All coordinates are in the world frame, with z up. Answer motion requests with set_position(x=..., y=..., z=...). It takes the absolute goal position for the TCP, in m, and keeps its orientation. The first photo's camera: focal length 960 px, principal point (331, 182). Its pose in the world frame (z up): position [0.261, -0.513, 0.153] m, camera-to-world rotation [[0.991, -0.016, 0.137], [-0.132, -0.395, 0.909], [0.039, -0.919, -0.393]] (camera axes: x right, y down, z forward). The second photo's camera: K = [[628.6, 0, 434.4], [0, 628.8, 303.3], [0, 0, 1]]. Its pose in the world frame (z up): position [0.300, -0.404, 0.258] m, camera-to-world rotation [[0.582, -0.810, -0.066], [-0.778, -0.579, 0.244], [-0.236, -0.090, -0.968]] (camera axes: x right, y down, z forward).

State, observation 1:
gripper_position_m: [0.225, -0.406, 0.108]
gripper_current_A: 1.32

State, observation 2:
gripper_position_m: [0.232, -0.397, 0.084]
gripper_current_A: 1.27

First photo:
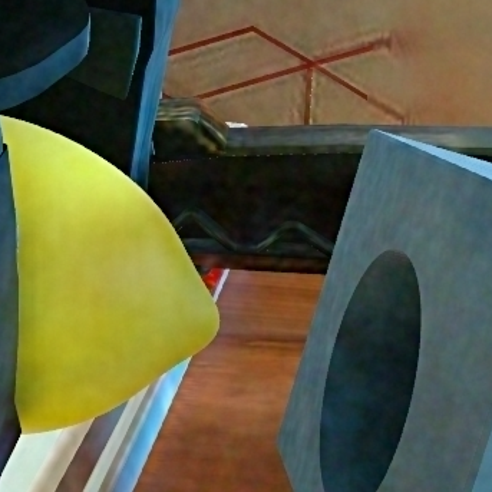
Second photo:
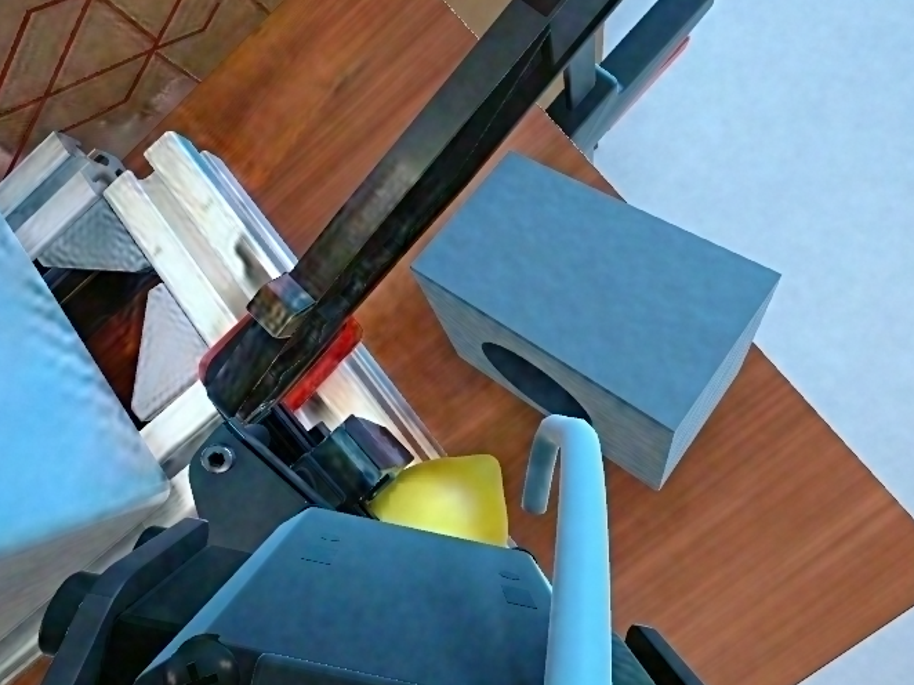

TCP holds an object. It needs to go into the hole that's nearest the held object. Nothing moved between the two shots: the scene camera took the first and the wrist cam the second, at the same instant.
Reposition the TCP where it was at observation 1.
set_position(x=0.225, y=-0.406, z=0.108)
